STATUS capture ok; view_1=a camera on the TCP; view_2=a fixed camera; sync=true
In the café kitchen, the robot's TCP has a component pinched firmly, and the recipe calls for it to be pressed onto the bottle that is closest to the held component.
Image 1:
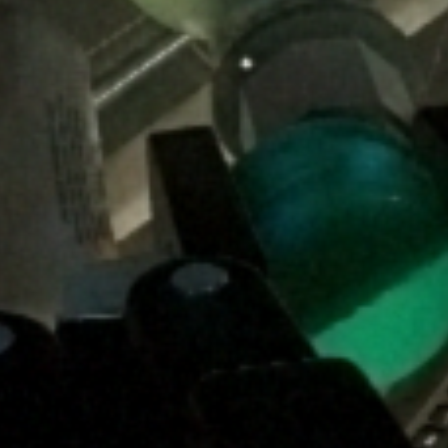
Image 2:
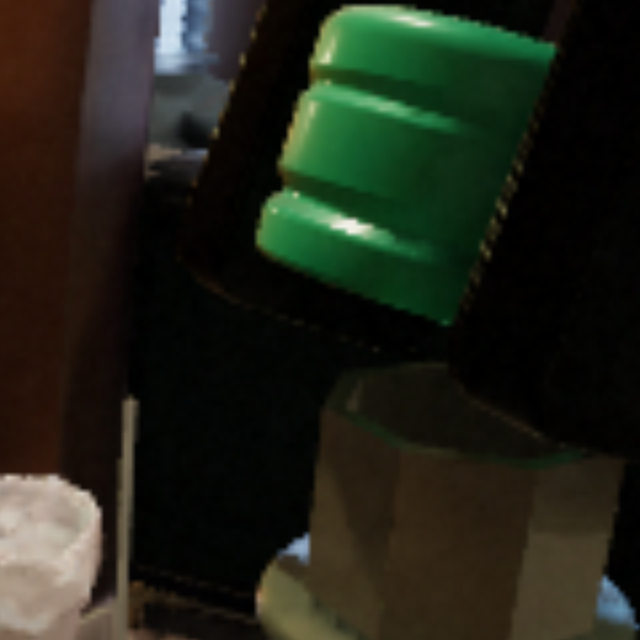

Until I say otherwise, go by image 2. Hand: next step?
Tilt the component's tail end 9.6° to the left and 8.6° nearer to the camera, pivoting on its leading end. Shift the component 0.34 cm to the right and 0.17 cm nearer to the camera. Then slide it straight on.
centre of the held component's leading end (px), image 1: [322, 221]
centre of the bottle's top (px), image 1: [342, 173]
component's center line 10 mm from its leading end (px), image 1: [341, 266]
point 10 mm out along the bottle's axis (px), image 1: [360, 230]
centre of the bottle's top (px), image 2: [478, 409]
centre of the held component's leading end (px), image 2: [441, 302]
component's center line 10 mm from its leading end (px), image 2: [485, 157]
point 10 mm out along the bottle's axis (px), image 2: [499, 262]
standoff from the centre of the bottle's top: 0.65 cm
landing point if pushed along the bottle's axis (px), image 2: [429, 394]
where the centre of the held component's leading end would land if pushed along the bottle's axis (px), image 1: [311, 184]
